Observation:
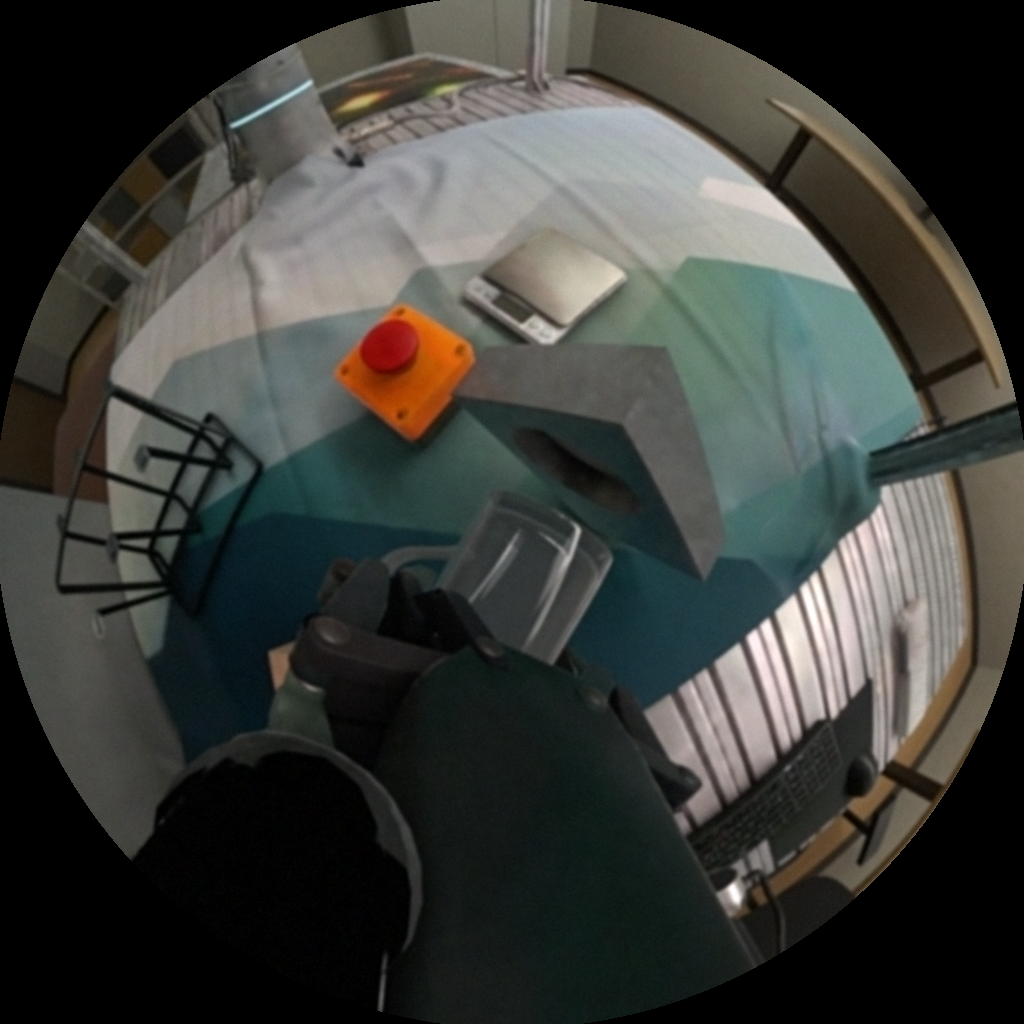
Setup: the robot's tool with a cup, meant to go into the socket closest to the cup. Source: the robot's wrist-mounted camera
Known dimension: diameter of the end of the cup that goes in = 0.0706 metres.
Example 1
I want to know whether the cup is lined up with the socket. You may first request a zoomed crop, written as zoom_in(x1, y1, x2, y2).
zoom_in(400, 260, 770, 630)
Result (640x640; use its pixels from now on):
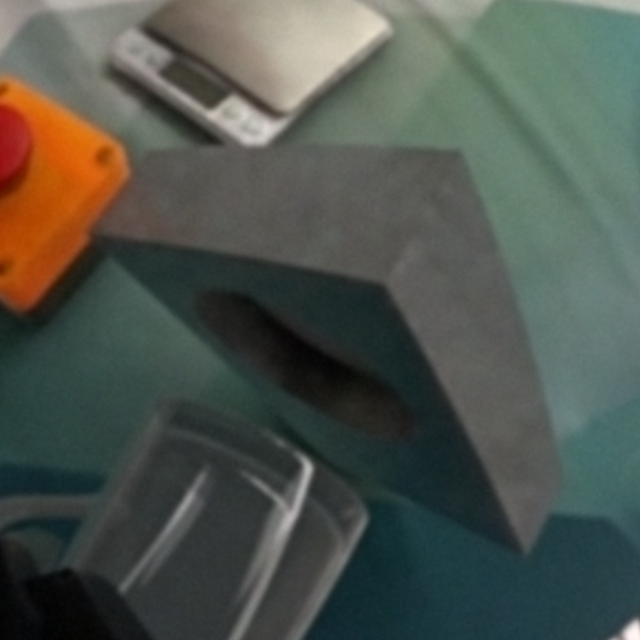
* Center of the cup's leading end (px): [259, 462]
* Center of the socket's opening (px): [302, 369]
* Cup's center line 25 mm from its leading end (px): [217, 537]
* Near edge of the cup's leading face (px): [278, 434]
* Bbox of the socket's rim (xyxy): [192, 288, 418, 441]
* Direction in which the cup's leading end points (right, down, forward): [0.50, -0.84, 0.21]
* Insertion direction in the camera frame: [0.54, -0.84, 0.07]
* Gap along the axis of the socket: 26.3 mm
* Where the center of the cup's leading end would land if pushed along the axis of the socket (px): [306, 388]

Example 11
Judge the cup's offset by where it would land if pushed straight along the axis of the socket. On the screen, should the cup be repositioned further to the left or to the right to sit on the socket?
It should be repositioned further to the left.

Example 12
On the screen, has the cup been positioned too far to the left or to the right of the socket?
It has been positioned too far to the right.

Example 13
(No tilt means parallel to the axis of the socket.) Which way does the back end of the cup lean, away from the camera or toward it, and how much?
Toward the camera, 8 degrees.

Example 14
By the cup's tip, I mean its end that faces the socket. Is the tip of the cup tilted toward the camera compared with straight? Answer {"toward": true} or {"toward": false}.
{"toward": false}

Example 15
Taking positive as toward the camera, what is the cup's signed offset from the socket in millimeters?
-15.5 mm
